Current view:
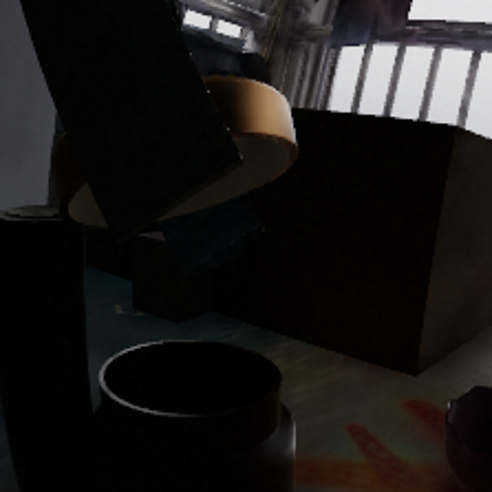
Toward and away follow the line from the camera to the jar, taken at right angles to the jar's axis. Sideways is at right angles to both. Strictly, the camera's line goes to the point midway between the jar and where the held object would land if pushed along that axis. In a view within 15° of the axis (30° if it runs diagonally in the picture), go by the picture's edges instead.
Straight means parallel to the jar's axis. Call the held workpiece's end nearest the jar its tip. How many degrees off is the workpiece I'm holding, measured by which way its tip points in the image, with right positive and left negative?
17°
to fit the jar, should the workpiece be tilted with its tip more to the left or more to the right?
left
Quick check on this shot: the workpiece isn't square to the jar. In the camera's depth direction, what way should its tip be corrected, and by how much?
Away from the camera, 22°
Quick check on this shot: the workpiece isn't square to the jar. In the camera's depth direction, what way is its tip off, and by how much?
Toward the camera, 22°
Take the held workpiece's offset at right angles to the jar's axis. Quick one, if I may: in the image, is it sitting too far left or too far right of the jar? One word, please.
left
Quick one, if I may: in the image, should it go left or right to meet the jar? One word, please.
right
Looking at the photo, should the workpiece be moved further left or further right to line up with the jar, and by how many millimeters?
Further right, 4.6 mm
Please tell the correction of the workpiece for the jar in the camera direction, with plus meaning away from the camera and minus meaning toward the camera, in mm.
+4.6 mm
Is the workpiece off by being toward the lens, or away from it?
Toward the lens, 4.6 mm.
